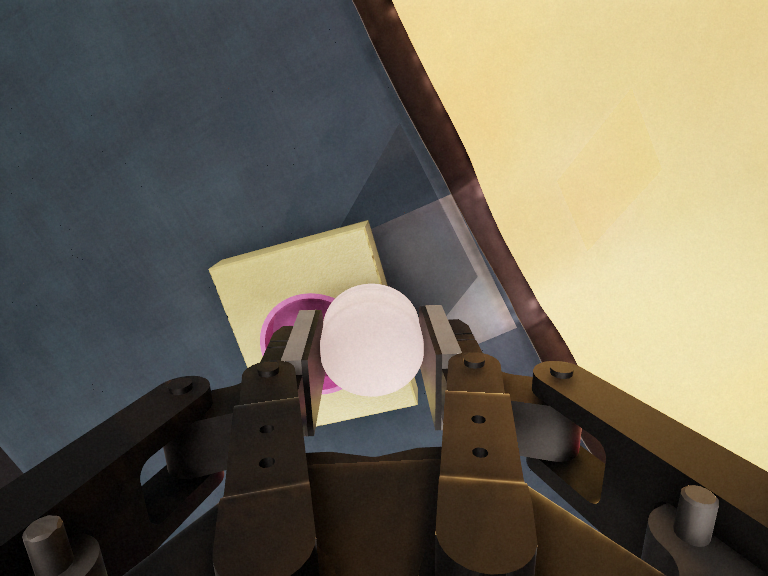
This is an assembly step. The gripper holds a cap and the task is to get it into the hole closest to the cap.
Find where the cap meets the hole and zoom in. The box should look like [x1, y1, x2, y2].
[140, 110, 540, 510]
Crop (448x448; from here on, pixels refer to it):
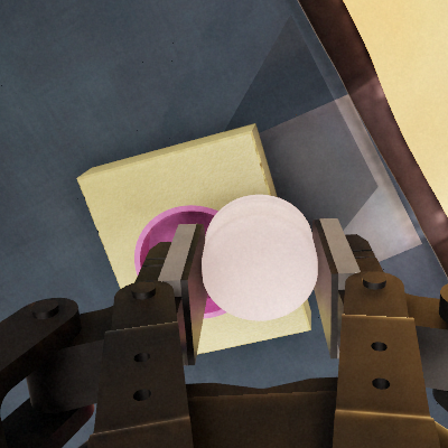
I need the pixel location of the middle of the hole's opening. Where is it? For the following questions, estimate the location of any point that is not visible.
[195, 263]
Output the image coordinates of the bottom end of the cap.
[259, 245]
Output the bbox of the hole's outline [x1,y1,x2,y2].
[140, 211, 250, 313]
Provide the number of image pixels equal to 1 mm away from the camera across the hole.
2.9
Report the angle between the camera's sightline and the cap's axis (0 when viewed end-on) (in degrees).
25
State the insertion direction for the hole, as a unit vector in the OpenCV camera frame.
[0.06, -0.30, 0.95]
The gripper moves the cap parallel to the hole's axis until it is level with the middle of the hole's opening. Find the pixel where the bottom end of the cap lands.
[260, 241]
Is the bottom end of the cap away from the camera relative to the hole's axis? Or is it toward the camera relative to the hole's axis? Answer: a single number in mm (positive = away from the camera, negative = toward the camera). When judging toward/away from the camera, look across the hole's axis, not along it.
-14.3
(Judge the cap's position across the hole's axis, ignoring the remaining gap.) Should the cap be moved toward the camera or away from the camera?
away from the camera
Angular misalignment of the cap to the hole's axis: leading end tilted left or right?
Left
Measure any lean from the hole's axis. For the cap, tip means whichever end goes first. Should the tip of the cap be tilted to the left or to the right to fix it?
The tip should be tilted to the right.
